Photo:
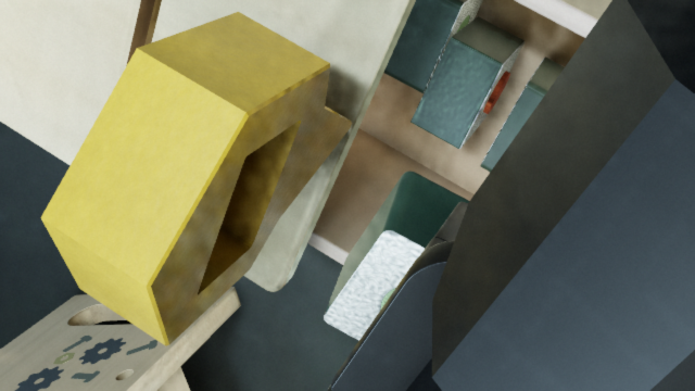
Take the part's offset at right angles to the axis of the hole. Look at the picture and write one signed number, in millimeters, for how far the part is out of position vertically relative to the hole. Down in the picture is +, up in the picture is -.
-6 mm
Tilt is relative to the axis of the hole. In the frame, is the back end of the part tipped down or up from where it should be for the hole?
up
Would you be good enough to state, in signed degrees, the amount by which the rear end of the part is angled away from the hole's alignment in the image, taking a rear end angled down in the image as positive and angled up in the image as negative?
-4°
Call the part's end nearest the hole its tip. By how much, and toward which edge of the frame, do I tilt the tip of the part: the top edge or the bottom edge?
4° toward the top edge
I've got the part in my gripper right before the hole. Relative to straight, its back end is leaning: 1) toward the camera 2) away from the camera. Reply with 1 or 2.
2
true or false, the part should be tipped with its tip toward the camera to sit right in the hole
false
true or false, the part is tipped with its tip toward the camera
true
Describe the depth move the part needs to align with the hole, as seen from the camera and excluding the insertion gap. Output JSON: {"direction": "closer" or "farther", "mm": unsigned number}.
{"direction": "closer", "mm": 5}
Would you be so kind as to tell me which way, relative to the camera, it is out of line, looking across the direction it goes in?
Away from the camera
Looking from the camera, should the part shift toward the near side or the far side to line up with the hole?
Near side
